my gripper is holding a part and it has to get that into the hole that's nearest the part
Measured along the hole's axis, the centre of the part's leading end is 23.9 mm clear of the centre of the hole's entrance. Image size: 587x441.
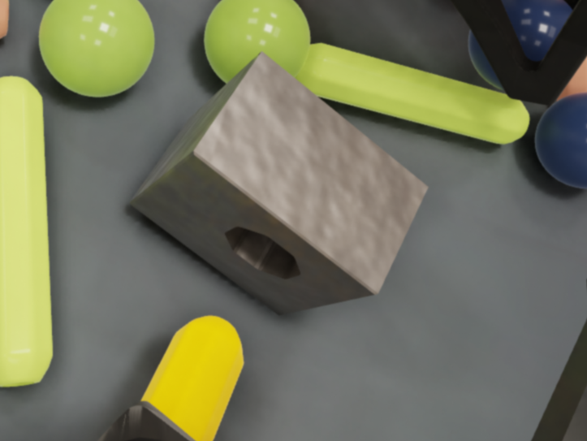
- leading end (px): (217, 330)
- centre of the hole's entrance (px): (262, 253)
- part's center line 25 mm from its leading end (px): (181, 410)
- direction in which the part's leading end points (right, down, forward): [0.33, -0.57, 0.76]
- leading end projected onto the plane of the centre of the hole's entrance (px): (260, 255)

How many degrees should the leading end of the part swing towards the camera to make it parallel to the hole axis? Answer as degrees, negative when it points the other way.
21

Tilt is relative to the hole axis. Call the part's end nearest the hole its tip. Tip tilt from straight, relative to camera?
21° away from the camera.

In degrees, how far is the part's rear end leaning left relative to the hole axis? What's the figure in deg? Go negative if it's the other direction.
-4

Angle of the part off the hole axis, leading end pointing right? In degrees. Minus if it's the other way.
-4

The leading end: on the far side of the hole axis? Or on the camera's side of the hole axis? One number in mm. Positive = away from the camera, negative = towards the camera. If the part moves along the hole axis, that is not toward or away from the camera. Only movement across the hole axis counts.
2
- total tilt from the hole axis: 21°
